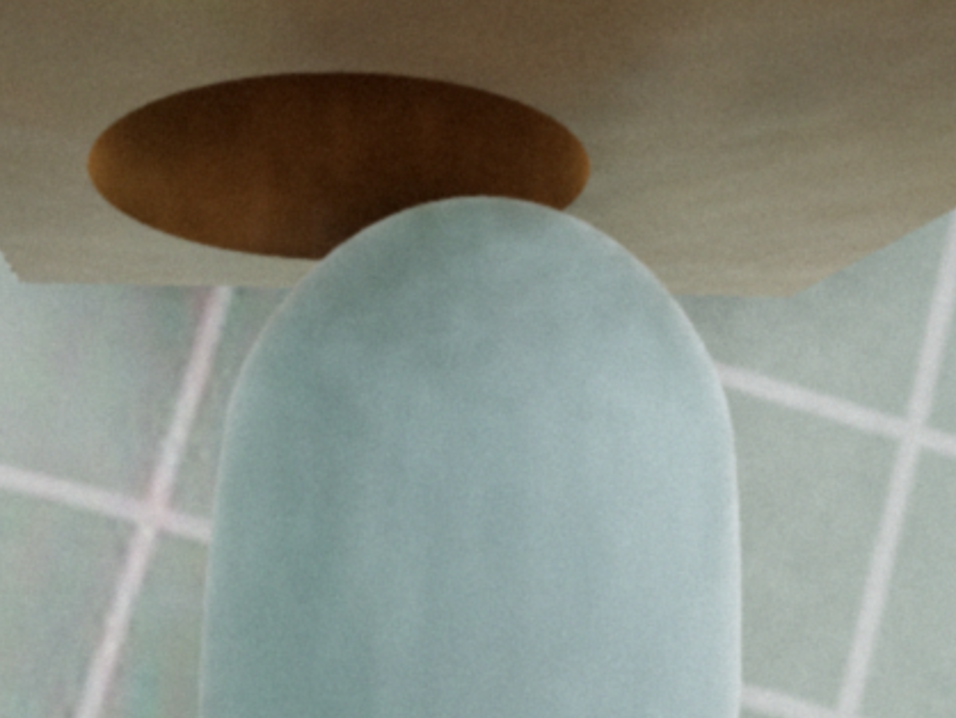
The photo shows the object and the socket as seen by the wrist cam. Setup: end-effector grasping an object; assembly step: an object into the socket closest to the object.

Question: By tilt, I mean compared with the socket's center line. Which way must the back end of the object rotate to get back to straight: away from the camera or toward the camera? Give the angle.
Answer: Toward the camera, 4°
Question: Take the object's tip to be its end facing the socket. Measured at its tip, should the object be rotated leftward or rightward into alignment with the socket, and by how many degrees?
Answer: Leftward, 4°
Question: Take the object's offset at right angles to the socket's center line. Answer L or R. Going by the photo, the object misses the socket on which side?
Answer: R
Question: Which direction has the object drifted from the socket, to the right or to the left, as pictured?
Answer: It has drifted to the right.
